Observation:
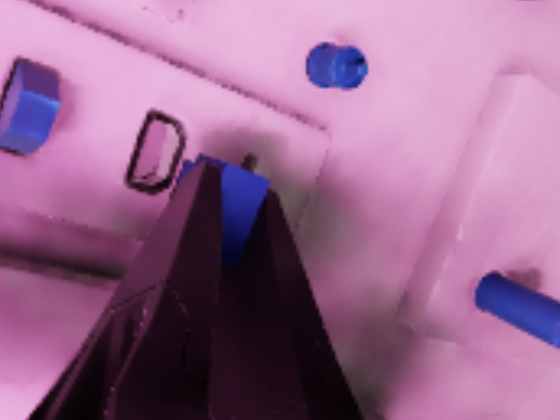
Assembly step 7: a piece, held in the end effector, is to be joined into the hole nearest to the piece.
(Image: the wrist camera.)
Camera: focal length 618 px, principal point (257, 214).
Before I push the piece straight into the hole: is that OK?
No. Swing the piece's tail end 3° toward the bottom of the picture, pivoting on its leading end. Turn it 3° anticlockwise, as seen from its tail end. Shift the piece 0.8 mm to the left and 6.5 mm toward the top of the picture. Then guide it straight in.
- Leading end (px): (185, 193)
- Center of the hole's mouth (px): (157, 155)
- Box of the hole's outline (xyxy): [132, 120, 179, 186]
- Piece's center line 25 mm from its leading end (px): (228, 214)
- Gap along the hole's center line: 19.4 mm
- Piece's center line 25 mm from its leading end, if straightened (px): (226, 220)
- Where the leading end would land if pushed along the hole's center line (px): (161, 177)
